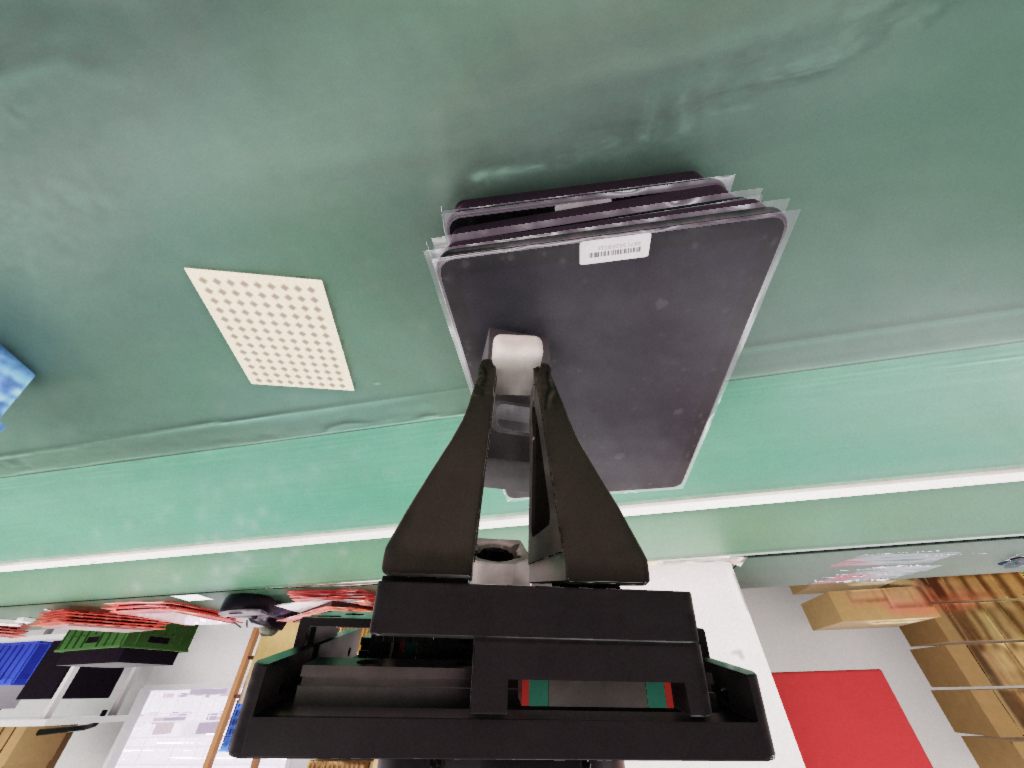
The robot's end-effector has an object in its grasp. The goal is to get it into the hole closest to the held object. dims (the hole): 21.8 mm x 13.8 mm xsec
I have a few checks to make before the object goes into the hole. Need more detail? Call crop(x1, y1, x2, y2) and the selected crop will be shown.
crop(420, 320, 570, 470)
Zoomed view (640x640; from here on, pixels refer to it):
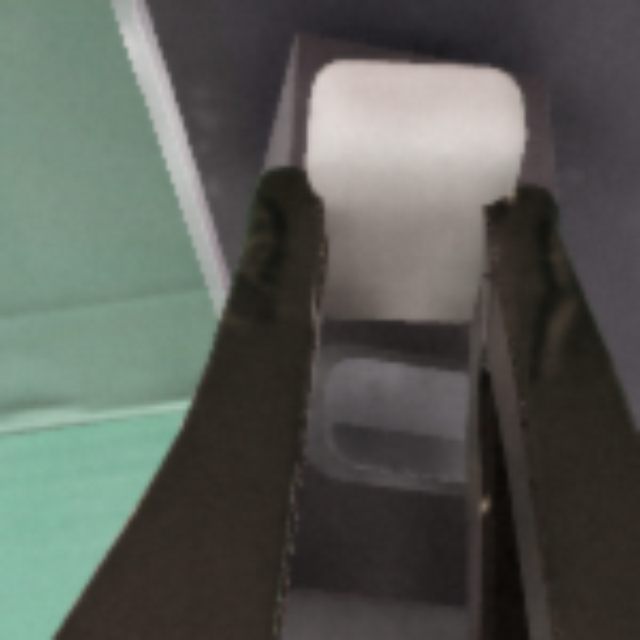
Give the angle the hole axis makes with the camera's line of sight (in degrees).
38 degrees
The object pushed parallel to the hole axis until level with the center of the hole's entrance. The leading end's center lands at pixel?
(355, 390)
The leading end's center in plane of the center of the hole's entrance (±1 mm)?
no
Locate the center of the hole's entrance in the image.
(429, 421)
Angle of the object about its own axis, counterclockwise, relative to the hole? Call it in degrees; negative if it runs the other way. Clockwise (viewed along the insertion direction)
2
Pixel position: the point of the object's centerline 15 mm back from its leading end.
(408, 182)
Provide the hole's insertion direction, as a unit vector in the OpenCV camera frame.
[-0.23, 0.63, 0.74]
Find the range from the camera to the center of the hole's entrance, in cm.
16.0 cm
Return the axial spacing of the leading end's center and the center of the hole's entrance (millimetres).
16.1 mm
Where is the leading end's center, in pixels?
(391, 292)
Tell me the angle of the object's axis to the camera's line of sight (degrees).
41 degrees
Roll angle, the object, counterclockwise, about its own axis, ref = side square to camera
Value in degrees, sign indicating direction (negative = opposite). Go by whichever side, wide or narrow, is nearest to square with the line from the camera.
8
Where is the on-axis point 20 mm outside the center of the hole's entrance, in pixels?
(482, 300)
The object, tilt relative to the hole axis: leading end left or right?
right
